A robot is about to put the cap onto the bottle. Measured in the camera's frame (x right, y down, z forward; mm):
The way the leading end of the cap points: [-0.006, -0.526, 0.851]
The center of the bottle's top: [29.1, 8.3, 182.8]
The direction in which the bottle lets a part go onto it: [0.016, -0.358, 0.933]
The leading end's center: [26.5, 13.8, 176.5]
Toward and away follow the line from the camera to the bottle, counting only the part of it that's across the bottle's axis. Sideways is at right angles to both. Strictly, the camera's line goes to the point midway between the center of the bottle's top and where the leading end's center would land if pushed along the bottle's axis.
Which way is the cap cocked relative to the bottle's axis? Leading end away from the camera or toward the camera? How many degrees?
11° toward
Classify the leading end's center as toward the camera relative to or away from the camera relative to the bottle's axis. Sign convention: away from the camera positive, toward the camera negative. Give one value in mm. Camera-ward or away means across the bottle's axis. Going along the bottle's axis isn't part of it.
2
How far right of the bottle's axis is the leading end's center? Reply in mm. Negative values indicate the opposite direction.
-3
